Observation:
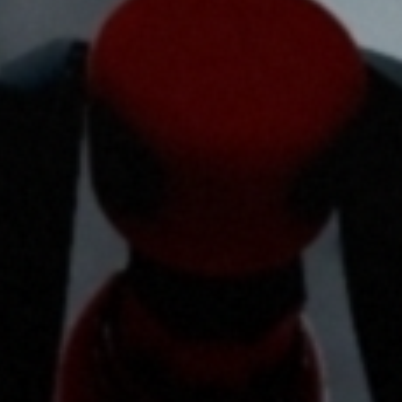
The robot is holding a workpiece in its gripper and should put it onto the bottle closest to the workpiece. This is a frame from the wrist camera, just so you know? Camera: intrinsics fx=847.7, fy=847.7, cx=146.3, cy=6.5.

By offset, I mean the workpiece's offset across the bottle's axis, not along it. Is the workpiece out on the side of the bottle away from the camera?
Yes
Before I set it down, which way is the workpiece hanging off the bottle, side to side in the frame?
Left
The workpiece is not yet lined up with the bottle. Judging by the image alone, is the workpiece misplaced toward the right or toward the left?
Toward the left
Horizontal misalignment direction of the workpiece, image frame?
left
